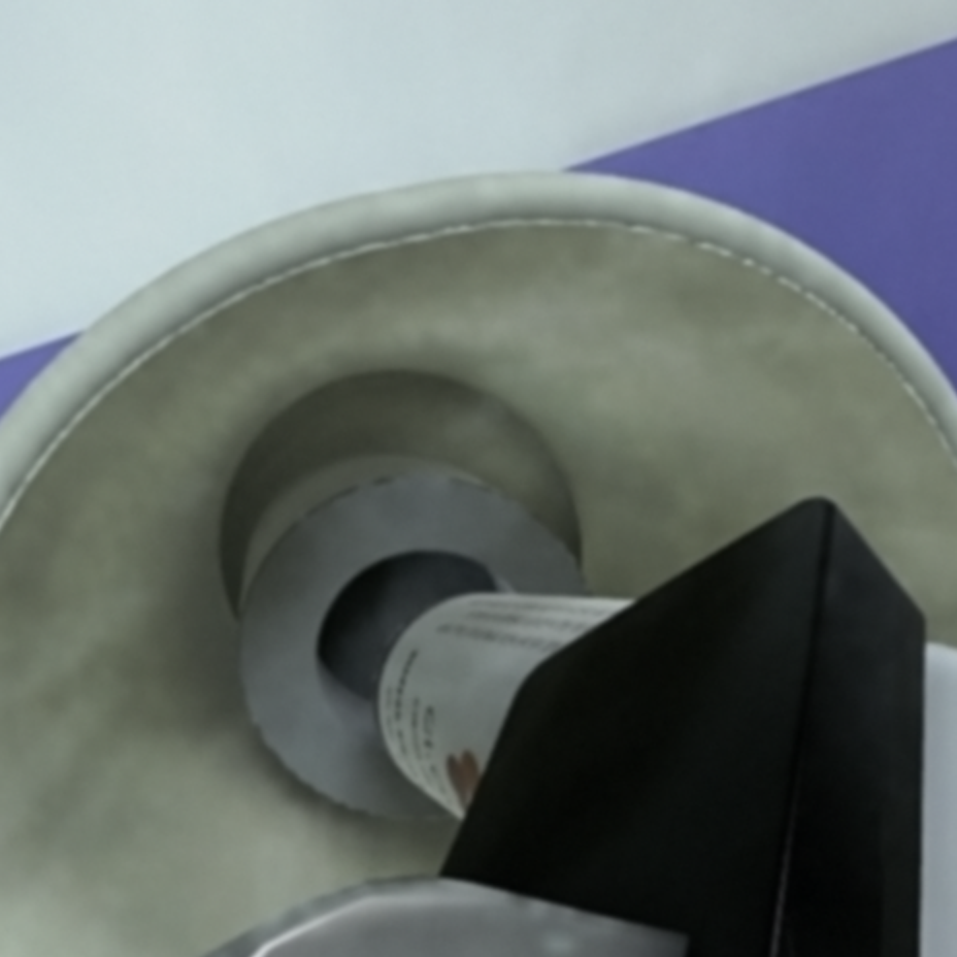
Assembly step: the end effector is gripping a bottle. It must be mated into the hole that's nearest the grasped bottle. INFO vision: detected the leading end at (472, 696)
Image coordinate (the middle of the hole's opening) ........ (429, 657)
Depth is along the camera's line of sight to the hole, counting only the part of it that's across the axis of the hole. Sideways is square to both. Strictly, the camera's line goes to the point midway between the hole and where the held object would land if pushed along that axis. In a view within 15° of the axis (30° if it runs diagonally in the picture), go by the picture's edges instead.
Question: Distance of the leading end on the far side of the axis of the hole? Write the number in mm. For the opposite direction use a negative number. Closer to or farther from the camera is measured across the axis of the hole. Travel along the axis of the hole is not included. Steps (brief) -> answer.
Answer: Leading end at (472, 696), hole at (429, 657)
Gap along the axis ≈ 17.1 mm
Pushed straight in, it lands at (449, 658)
Its miss has a component of 9.9 px away from the camera
Scale that way ≈ 7.39 px/mm
Offset = 9.9 / 7.39 = 1.3 mm
So: 1.3
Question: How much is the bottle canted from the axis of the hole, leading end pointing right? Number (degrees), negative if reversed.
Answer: -11
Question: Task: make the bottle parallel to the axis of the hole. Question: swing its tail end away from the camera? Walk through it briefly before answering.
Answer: Leading end at (472, 696)
50 mm back along its center line: (666, 759)
If it were straight, that would be at (593, 894)
The difference has a component of 70.4 px toward the camera
At about 11.77 px/mm, that's 70.4 / 11.77 = 6.0 mm
Its tail end leans asin(6.0 / 50) = 7° that way, so its leading end points away from the camera
So: Yes
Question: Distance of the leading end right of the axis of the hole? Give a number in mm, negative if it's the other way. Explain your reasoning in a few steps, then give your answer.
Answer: Leading end at (472, 696), hole at (429, 657)
Gap along the axis ≈ 17.1 mm
Pushed straight in, it lands at (449, 658)
Its miss has a component of 16.8 px right
Scale that way ≈ 7.73 px/mm
Offset = 16.8 / 7.73 = 2.2 mm
So: 2.2
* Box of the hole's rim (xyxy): [316, 550, 534, 758]
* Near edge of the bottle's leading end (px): (419, 608)
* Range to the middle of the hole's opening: 13.7 cm
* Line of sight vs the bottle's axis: 17°
